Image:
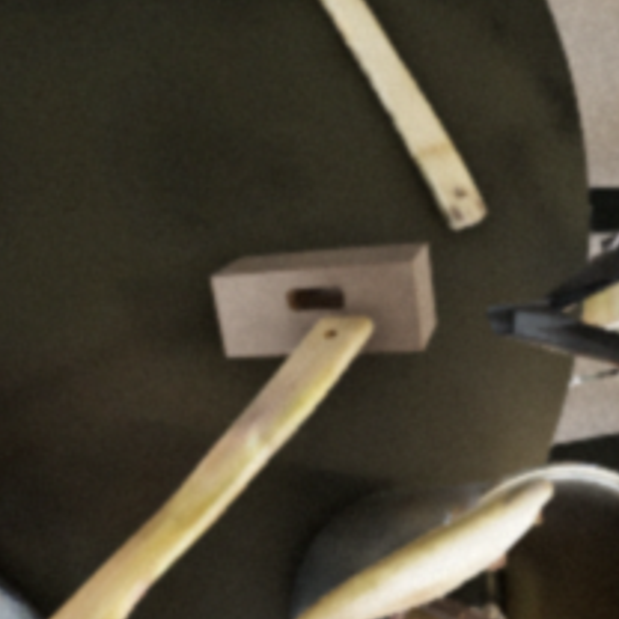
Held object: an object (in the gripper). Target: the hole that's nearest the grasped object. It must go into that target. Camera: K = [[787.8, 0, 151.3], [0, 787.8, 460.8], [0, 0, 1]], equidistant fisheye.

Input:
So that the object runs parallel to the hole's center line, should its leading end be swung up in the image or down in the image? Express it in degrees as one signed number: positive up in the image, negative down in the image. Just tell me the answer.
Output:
-12.1

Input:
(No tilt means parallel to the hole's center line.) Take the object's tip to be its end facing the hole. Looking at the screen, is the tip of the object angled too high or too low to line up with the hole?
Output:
Too high

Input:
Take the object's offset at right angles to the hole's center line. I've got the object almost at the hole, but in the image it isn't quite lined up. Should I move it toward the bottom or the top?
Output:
top

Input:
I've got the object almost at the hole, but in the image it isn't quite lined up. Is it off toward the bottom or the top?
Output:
bottom

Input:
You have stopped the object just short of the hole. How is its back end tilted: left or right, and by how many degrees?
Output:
Left, 7.6°

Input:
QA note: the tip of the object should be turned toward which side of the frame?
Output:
Left

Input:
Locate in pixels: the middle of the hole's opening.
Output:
[315, 299]

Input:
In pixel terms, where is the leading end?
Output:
[349, 322]

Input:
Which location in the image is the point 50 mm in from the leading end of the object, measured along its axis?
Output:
[297, 382]

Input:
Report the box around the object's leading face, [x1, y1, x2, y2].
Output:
[325, 315, 373, 329]

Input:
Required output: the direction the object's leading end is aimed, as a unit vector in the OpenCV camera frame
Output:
[0.57, -0.58, 0.58]

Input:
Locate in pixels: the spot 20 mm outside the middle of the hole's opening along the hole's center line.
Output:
[301, 312]

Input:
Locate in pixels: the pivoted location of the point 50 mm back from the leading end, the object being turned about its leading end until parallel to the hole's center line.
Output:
[314, 362]

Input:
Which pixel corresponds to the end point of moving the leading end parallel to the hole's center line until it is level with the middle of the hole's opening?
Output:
[351, 319]

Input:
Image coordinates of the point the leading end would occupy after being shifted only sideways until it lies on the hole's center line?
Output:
[312, 301]
